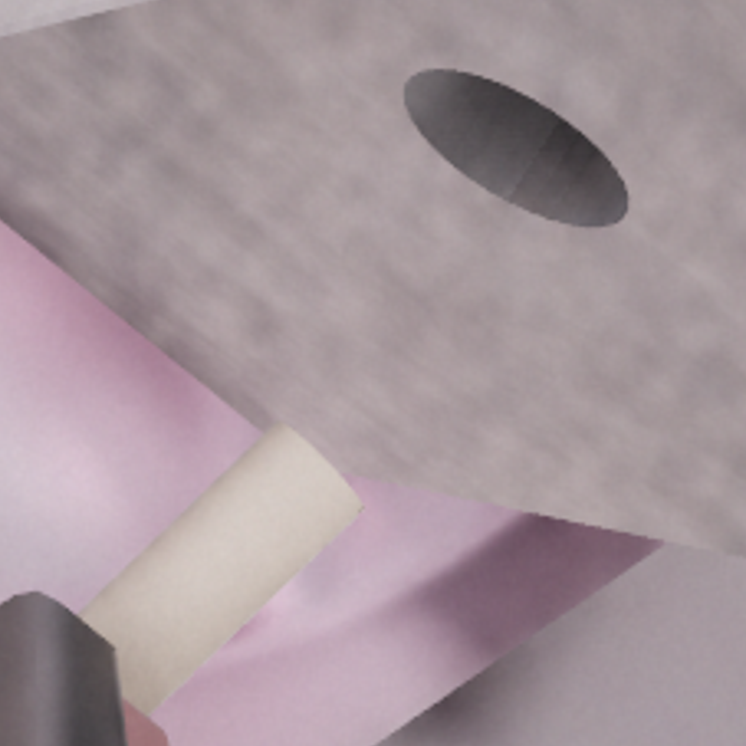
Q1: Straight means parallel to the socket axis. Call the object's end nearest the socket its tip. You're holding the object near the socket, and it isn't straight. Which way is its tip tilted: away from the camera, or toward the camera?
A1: toward
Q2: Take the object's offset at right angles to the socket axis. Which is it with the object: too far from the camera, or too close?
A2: Too close to the camera, 1 mm.
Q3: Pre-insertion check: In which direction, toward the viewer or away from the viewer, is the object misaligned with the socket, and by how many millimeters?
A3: Toward the viewer, 1 mm
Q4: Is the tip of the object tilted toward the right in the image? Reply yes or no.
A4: yes
